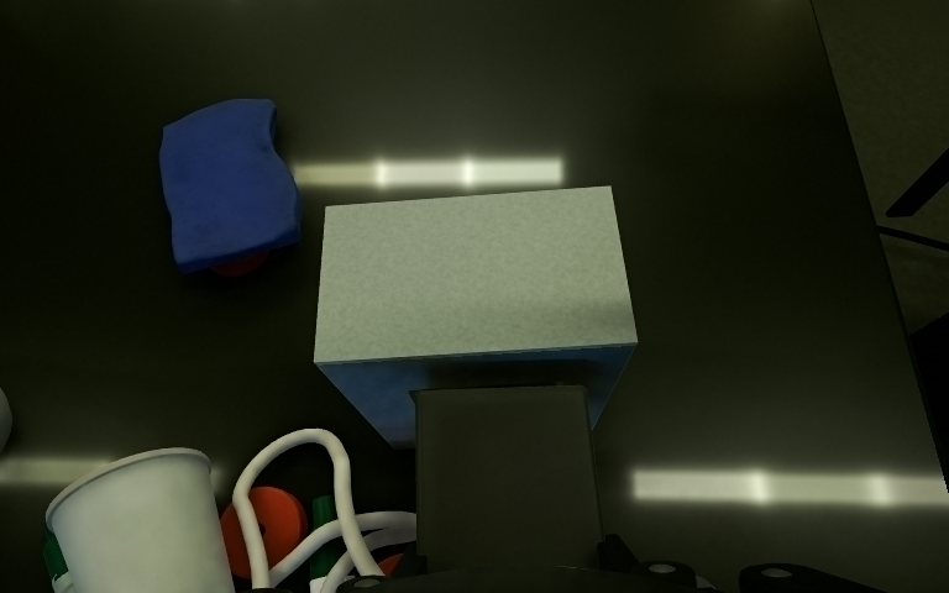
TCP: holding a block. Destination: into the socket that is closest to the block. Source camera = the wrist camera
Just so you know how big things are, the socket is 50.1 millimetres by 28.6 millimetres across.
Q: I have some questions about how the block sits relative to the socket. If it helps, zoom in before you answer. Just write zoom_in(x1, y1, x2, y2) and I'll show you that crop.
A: zoom_in(320, 193, 720, 593)
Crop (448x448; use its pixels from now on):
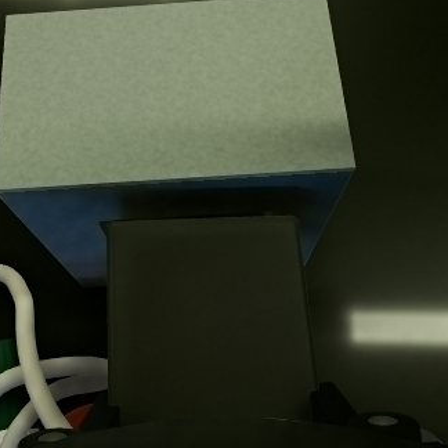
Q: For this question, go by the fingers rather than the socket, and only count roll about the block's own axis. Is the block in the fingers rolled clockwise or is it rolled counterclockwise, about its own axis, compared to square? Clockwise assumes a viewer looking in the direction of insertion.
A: clockwise
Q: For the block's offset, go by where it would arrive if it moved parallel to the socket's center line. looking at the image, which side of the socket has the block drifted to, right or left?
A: right
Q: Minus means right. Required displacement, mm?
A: 3 mm
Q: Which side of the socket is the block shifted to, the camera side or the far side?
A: The camera side, 28 mm.
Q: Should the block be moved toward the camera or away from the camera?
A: away from the camera
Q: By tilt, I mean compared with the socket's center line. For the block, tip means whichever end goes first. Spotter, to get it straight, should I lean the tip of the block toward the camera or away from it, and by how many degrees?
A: Away from the camera, 1.9°
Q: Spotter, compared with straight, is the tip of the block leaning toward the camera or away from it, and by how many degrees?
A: Toward the camera, 1.9°
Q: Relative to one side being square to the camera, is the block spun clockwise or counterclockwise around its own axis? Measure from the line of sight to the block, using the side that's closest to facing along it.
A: clockwise
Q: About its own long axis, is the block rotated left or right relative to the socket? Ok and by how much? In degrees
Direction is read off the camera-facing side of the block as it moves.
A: right, 6.7°
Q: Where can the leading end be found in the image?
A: (198, 229)
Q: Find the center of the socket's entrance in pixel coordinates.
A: (187, 229)
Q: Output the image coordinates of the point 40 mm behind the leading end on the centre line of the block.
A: (209, 396)
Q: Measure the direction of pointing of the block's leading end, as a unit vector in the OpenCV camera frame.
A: [-0.05, -0.91, 0.40]
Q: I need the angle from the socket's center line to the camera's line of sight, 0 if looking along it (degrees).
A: 74.2°
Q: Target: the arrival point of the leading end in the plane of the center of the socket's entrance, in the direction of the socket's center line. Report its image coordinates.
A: (196, 200)
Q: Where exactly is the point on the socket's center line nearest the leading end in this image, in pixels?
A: (188, 255)
